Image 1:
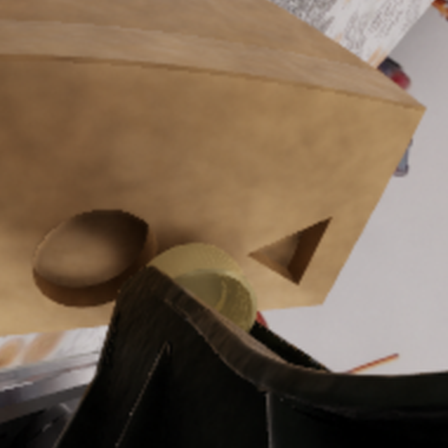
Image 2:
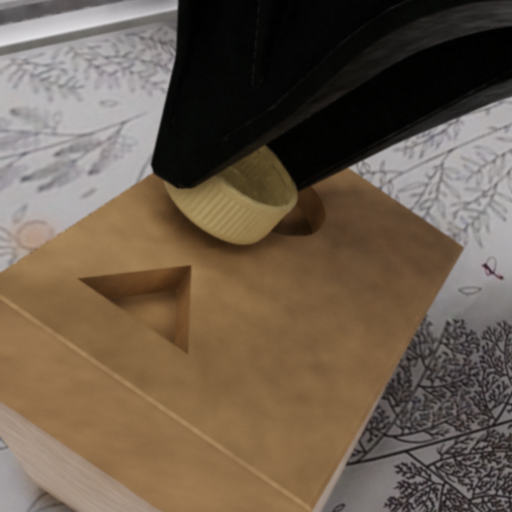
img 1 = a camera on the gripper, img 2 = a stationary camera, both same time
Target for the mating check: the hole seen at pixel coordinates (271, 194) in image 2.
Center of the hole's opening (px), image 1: (95, 262)
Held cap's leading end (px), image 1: (186, 289)
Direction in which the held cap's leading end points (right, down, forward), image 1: [-0.32, -0.60, 0.73]
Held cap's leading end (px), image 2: (213, 201)
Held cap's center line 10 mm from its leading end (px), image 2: (238, 173)
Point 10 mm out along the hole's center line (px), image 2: (288, 166)
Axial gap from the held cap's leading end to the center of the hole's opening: 5 mm
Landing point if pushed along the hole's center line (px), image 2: (205, 216)
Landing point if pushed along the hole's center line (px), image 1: (180, 276)

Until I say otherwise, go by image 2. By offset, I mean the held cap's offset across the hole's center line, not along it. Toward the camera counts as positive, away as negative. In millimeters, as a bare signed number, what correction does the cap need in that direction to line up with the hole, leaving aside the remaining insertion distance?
-23

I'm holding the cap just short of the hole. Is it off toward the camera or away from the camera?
It's off toward the camera.

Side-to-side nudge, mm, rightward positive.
12 mm

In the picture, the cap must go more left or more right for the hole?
More right

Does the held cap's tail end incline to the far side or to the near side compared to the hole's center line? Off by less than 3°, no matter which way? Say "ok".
Far side

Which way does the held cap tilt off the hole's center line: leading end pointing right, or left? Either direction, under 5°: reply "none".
Left

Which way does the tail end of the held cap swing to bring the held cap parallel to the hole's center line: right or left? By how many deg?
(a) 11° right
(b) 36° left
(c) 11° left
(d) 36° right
c

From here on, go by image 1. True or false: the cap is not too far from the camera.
False
